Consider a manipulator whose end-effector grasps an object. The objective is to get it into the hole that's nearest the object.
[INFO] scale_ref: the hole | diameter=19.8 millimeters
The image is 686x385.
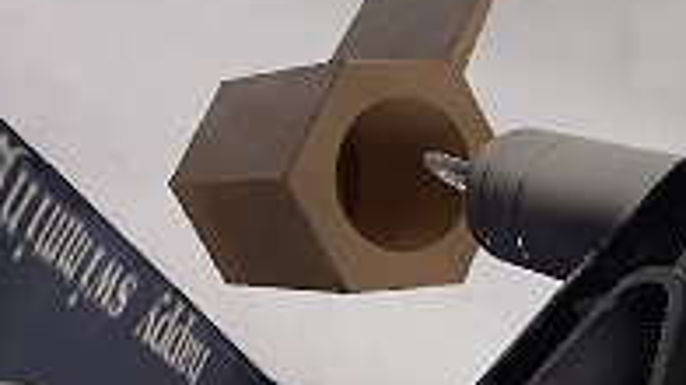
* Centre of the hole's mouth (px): (405, 174)
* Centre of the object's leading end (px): (447, 175)
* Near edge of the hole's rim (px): (335, 177)
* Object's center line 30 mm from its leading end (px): (584, 209)
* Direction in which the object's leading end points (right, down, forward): [-0.55, -0.04, 0.83]
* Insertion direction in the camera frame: [-0.60, 0.10, 0.80]
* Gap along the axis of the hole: 10 mm
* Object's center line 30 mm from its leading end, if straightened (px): (596, 169)
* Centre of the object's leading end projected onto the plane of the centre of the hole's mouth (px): (405, 177)
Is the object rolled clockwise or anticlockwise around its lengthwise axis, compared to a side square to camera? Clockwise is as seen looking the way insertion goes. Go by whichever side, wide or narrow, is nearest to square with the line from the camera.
Clockwise
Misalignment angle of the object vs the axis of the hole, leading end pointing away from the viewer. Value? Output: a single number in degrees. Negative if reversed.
+3
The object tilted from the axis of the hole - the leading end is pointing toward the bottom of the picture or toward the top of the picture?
Up
